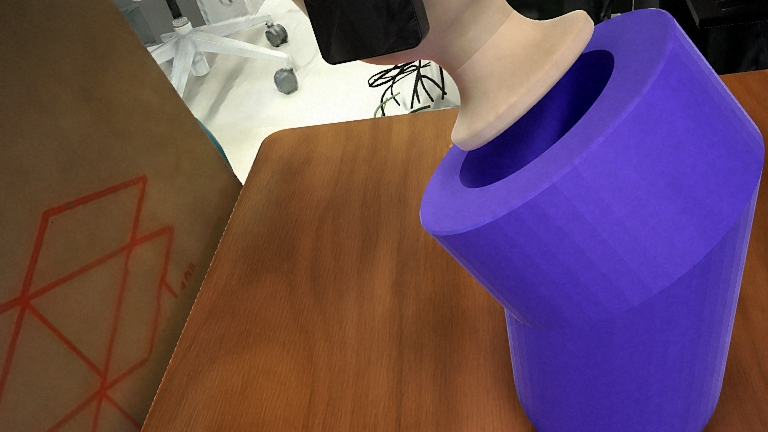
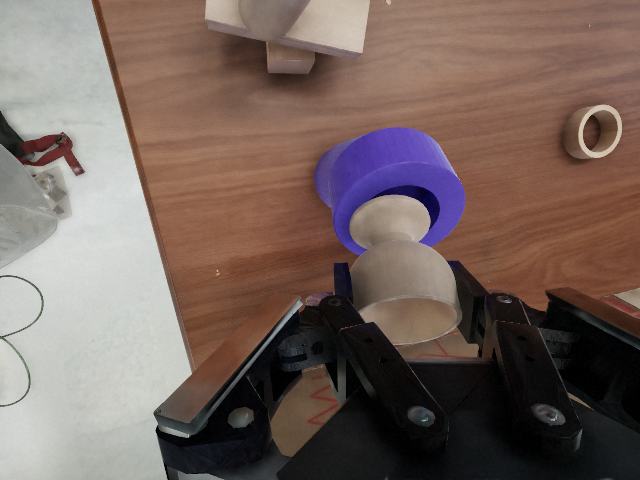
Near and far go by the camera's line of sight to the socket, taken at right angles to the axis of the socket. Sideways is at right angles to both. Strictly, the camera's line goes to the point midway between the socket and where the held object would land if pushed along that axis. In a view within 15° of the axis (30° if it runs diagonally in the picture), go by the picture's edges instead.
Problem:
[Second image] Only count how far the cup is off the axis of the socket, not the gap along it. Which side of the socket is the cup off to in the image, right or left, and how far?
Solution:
Left, 6 mm
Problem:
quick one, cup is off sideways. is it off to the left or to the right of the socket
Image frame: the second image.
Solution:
to the left
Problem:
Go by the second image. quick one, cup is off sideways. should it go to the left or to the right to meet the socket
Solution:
to the right
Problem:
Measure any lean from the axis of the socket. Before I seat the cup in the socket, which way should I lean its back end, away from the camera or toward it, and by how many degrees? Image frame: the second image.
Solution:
Toward the camera, by 3 degrees.
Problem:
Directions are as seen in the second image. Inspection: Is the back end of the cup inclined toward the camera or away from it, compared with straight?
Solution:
The back end is inclined 3° away from the camera.
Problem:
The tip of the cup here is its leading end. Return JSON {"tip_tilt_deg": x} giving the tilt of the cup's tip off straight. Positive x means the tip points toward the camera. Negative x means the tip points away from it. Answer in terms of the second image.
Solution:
{"tip_tilt_deg": 3}
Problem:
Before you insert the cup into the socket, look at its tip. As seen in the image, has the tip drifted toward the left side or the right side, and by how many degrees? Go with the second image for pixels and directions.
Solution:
The right side, 6 degrees
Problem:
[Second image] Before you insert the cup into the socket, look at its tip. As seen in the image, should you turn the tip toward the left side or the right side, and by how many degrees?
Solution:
The left side, 6 degrees
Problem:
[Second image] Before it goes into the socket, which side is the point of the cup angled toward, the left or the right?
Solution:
It's angled toward the right.
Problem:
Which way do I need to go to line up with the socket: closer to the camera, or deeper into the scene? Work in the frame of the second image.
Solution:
Deeper into the scene.
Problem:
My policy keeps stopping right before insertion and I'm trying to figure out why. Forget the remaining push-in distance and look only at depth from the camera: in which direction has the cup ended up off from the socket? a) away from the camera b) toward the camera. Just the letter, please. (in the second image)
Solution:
b
